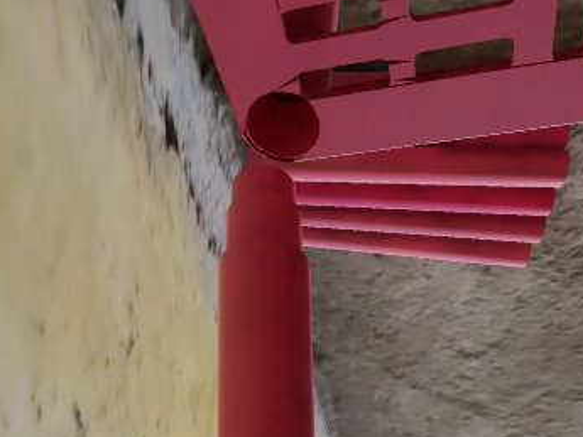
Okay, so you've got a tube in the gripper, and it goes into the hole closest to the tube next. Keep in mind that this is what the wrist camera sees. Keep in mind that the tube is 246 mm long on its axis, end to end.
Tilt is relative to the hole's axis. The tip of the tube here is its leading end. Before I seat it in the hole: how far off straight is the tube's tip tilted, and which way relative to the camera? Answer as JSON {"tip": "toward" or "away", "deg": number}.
{"tip": "toward", "deg": 4}
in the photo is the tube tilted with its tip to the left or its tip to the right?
left
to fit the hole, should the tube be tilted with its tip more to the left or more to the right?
right
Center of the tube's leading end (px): (263, 189)
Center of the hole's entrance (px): (283, 125)
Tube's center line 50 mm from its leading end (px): (265, 354)
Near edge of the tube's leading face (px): (266, 165)
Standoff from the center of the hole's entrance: 2.34 cm
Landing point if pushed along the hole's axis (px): (272, 125)
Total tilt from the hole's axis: 8°
